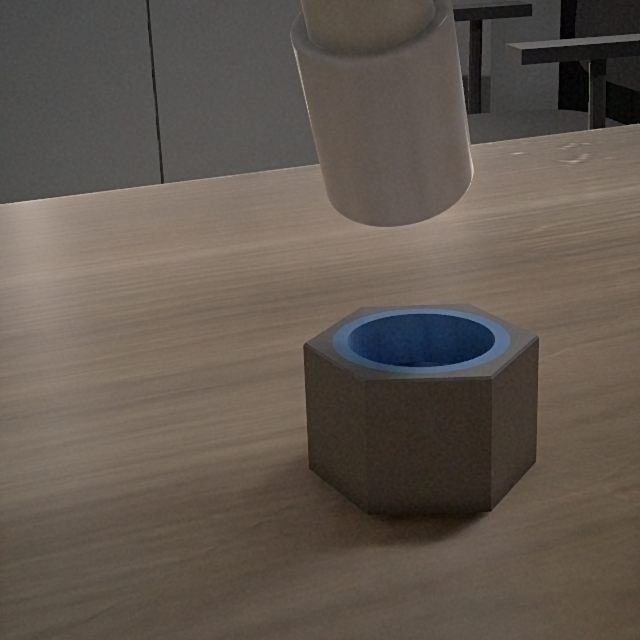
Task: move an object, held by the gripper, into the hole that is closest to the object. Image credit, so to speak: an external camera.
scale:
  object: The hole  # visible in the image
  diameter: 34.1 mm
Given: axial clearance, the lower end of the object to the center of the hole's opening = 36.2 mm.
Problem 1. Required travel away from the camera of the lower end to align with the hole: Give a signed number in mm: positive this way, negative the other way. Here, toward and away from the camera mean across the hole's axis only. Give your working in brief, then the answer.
Lower end at [400, 183], hole at [420, 338]
Gap along the axis ≈ 36.2 mm
Pushed straight in, it lands at [402, 333]
Its miss has a component of 5.5 px farther from the camera
Scale that way ≈ 1.55 px/mm
Offset = 5.5 / 1.55 = 3.5 mm
So: -3.5

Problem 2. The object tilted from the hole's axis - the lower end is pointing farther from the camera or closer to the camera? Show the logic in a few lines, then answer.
If it were straight, the object would be seen about 76° from end-on
It's seen about 54° from end-on
Its tail end leans 76 - 54 = 22° closer to the camera, so its lower end points farther from the camera
So: farther

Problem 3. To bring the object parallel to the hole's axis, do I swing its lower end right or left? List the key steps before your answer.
Lower end at [400, 183]
30 mm back along its center line: [379, 68]
If it were straight, that would be at [397, 47]
The difference has a component of 18.1 px left
At about 4.72 px/mm, that's 18.1 / 4.72 = 3.8 mm
Its tail end leans asin(3.8 / 30) = 7° that way, so its lower end points right
So: left

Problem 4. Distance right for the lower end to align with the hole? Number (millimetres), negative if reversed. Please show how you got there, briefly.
Lower end at [400, 183], hole at [420, 338]
Gap along the axis ≈ 36.2 mm
Pushed straight in, it lands at [402, 333]
Its miss has a component of 18.0 px left
Scale that way ≈ 4.3 px/mm
Offset = 18.0 / 4.3 = 4.2 mm
So: 4.2

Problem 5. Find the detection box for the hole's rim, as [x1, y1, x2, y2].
[347, 313, 494, 366]

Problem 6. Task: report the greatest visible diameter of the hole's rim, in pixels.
148

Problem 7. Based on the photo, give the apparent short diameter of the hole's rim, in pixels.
53

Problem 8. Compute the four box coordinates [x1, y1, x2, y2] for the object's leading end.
[327, 139, 473, 230]

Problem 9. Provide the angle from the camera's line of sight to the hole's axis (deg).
69
